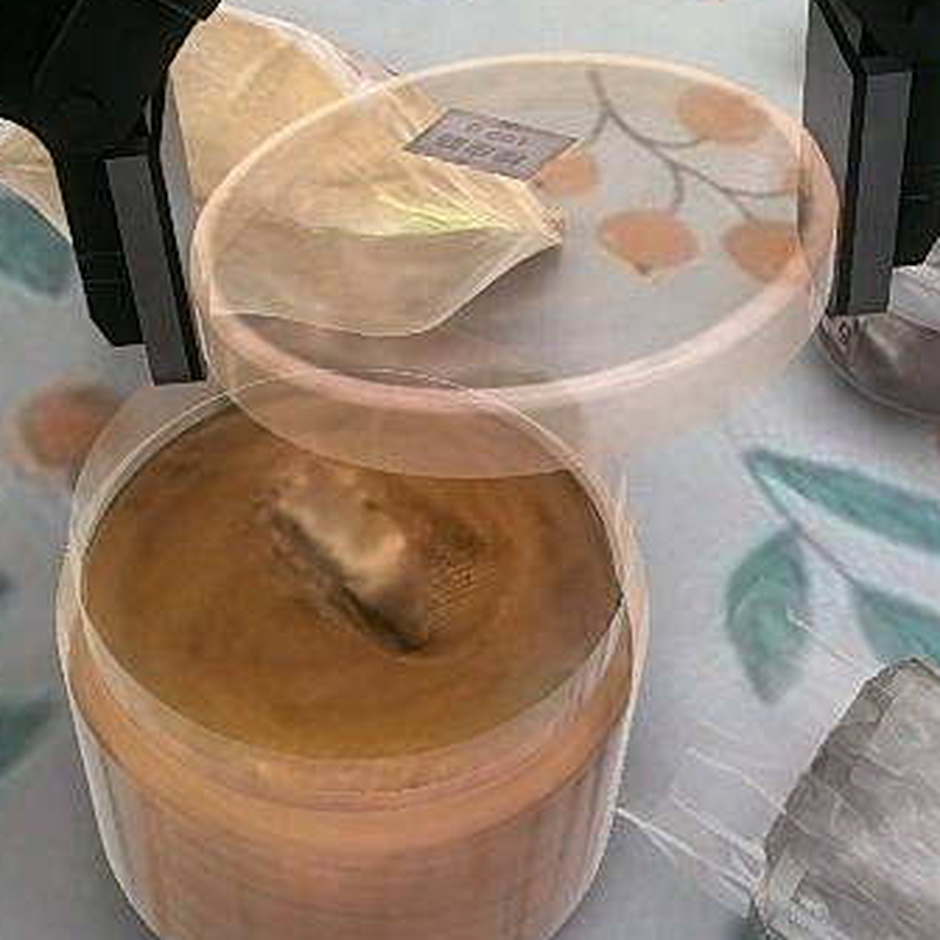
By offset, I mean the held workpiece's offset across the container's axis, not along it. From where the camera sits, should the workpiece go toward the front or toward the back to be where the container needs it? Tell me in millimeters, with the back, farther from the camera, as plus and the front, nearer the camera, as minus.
-23 mm
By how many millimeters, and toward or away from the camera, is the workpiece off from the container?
23 mm away from the camera.
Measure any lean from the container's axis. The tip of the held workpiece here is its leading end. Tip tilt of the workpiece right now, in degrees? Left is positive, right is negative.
-9°
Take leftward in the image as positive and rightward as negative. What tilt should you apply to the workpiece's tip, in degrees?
9°
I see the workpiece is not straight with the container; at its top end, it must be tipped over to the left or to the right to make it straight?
It must be tipped to the right.
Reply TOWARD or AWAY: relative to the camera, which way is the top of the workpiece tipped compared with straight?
AWAY
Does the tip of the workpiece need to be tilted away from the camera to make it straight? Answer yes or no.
yes
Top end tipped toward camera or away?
away
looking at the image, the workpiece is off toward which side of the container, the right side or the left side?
the right side
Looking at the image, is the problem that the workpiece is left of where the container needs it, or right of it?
It's right of it.
